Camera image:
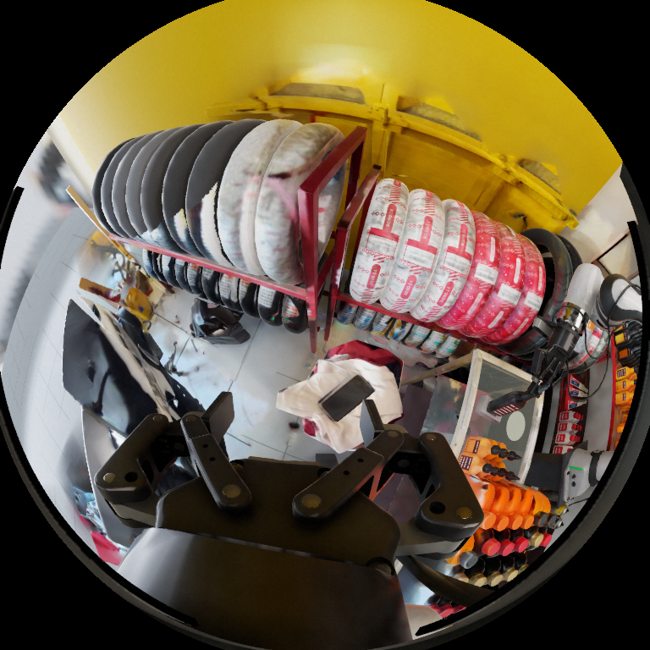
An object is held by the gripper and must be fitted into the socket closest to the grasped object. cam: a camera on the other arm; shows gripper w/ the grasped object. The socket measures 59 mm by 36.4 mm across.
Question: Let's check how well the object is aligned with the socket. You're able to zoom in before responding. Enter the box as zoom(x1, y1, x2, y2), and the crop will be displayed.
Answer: zoom(460, 350, 560, 450)
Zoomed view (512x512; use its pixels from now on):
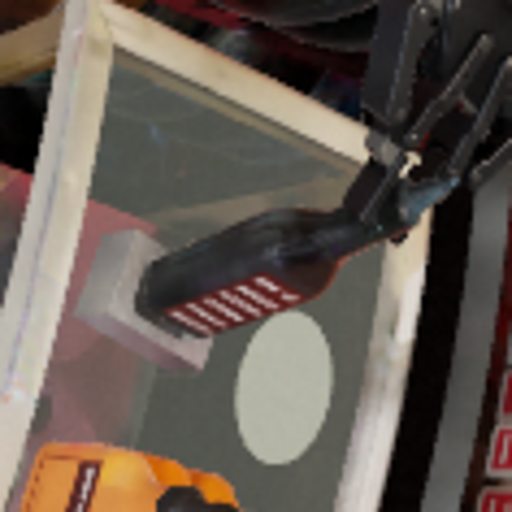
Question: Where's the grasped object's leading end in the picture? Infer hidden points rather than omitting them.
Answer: (176, 300)
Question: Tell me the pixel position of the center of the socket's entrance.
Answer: (172, 300)
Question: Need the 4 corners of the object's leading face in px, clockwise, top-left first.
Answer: (149, 256), (209, 292), (201, 342), (140, 308)
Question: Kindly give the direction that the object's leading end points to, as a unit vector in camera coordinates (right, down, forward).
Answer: [-0.14, 0.51, 0.85]
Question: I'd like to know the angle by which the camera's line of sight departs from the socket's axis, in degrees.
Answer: 42
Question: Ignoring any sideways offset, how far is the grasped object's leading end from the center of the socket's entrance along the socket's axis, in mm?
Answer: Hard to tell at this size: about 0 to 33 mm. A closer look would settle it.
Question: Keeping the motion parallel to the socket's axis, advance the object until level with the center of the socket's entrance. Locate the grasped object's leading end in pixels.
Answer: (172, 300)
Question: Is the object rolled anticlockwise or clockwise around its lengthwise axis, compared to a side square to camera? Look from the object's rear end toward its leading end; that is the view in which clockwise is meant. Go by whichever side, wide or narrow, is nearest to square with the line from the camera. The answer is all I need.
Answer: clockwise
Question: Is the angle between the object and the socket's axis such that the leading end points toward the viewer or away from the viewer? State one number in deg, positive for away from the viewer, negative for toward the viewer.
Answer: -6
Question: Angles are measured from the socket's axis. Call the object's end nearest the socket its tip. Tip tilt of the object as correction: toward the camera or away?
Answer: As correction, the tip should be tilted 6° away from the camera.
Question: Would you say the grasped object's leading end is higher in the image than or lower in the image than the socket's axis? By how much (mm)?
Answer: Hard to tell from this view: probably between 4.0 mm higher and 7.0 mm lower. A closer look or another angle would help.
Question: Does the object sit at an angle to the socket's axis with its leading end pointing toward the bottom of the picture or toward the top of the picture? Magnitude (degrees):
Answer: 11° down
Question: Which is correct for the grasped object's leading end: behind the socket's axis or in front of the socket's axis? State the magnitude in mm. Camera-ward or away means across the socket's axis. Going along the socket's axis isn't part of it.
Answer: Unclear from this view: probably between 2.0 mm in front and 13.0 mm behind. A closer look or another angle would help.
